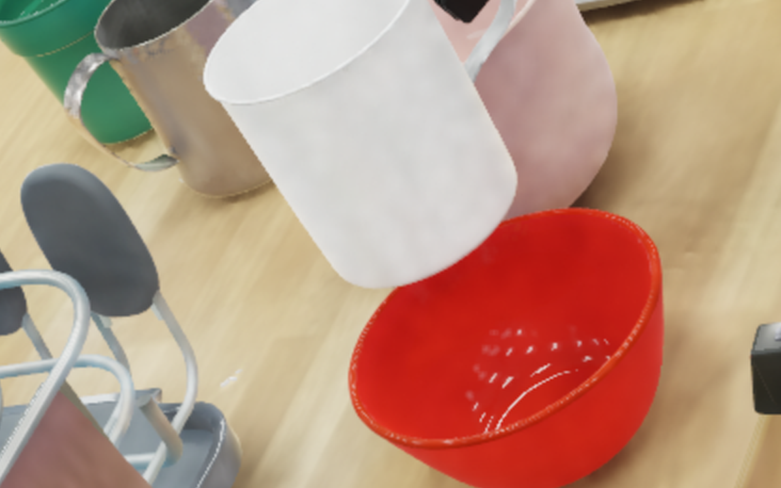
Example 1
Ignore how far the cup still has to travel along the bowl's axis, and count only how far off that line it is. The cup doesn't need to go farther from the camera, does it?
No, it doesn't.
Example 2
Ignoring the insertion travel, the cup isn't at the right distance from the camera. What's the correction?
Bring it closer to the camera.
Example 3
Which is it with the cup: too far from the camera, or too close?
Too far from the camera, 31 mm.
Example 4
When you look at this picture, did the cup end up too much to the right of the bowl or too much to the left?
left
